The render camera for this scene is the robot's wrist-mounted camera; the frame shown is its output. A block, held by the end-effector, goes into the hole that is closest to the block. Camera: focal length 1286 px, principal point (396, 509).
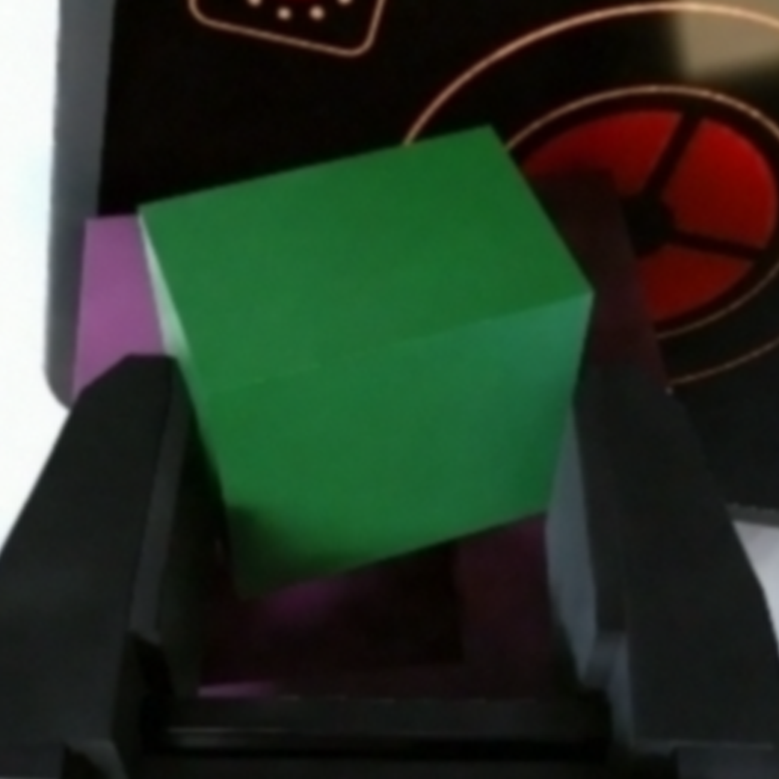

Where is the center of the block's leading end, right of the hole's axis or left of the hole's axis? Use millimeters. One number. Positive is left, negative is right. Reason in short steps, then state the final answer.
Leading end at (362, 469), hole at (305, 577)
Gap along the axis ≈ 24.9 mm
Pushed straight in, it lands at (375, 577)
Its miss has a component of 69.2 px right
Scale that way ≈ 7.3 px/mm
Offset = 69.2 / 7.3 = 9.5 mm
Answer: -9.5
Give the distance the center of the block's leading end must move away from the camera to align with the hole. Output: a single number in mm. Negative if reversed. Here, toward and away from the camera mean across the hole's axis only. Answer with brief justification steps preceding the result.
Leading end at (362, 469), hole at (305, 577)
Gap along the axis ≈ 24.9 mm
Pushed straight in, it lands at (375, 577)
Its miss has a component of 11.7 px closer to the camera
Scale that way ≈ 6.18 px/mm
Offset = 11.7 / 6.18 = 1.9 mm
Answer: 1.9
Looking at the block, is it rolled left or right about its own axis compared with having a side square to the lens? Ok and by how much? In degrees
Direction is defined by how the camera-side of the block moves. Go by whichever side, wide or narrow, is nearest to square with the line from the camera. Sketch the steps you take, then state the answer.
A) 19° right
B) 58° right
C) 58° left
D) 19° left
Across its leading end, its midline runs from (209, 513) to (507, 428)
Square to the camera, that would run from (203, 470) to (519, 468)
So it's rolled about 19° right
Answer: A
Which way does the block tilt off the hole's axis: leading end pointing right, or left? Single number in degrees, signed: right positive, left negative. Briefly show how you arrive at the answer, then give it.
Leading end at (362, 469)
30 mm back along its center line: (360, 295)
If it were straight, that would be at (340, 294)
The difference has a component of 19.6 px right
At about 9.8 px/mm, that's 19.6 / 9.8 = 2.0 mm
Its back end leans asin(2.0 / 30) = 4° that way, so its leading end points left
Answer: -4
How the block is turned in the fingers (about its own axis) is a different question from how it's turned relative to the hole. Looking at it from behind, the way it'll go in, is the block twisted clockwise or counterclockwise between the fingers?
counterclockwise
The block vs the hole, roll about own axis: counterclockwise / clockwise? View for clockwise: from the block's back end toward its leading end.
counterclockwise
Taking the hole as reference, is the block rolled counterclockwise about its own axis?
yes
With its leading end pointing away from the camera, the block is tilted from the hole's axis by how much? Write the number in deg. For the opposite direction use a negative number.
1
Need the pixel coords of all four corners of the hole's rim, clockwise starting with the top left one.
(152, 502), (448, 473), (473, 660), (147, 692)
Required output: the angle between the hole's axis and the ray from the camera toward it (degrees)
32
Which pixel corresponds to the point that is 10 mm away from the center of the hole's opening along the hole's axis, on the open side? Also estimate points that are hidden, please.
(296, 537)
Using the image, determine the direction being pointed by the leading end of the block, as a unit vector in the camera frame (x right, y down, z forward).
[-0.02, 0.57, 0.82]
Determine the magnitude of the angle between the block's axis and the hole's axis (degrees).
4
